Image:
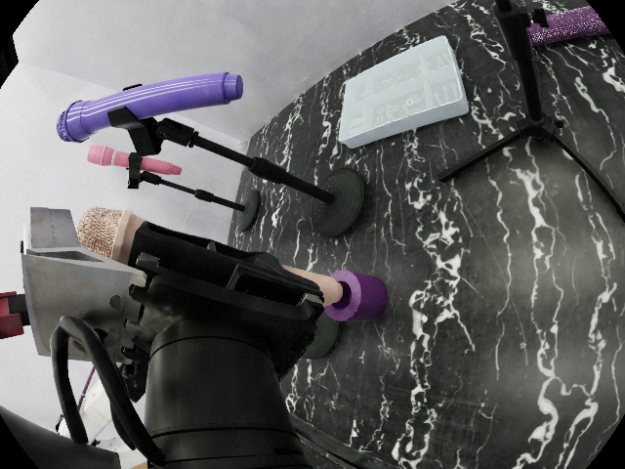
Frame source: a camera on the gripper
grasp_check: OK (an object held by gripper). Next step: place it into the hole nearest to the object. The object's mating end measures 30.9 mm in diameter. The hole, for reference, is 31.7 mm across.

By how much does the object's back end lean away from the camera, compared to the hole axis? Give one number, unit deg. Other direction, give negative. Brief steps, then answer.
If it were straight, the object would be seen about 44° from end-on
It's seen about 44° from end-on
Its back end leans 44 - 44 = 0°
=> 0
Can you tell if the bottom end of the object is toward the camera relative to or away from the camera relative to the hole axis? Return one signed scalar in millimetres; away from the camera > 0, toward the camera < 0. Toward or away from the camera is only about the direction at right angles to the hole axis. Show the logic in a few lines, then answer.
Leading end at (335, 292), hole at (340, 295)
Gap along the axis ≈ 7.5 mm
Pushed straight in, it lands at (340, 292)
Its miss has a component of 0.2 px away from the camera
Scale that way ≈ 0.68 px/mm
Offset = 0.2 / 0.68 = 0.3 mm
=> 0.3
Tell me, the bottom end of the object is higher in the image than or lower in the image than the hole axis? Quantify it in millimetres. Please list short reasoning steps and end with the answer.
Leading end at (335, 292), hole at (340, 295)
Gap along the axis ≈ 7.5 mm
Pushed straight in, it lands at (340, 292)
Its miss has a component of 2.5 px up in the image
Scale that way ≈ 0.92 px/mm
Offset = 2.5 / 0.92 = 2.7 mm
=> higher, 2.7 mm
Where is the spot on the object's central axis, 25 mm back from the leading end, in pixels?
(318, 289)
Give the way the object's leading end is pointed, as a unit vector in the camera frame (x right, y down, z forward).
[0.74, 0.26, 0.61]
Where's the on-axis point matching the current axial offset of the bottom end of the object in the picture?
(335, 294)
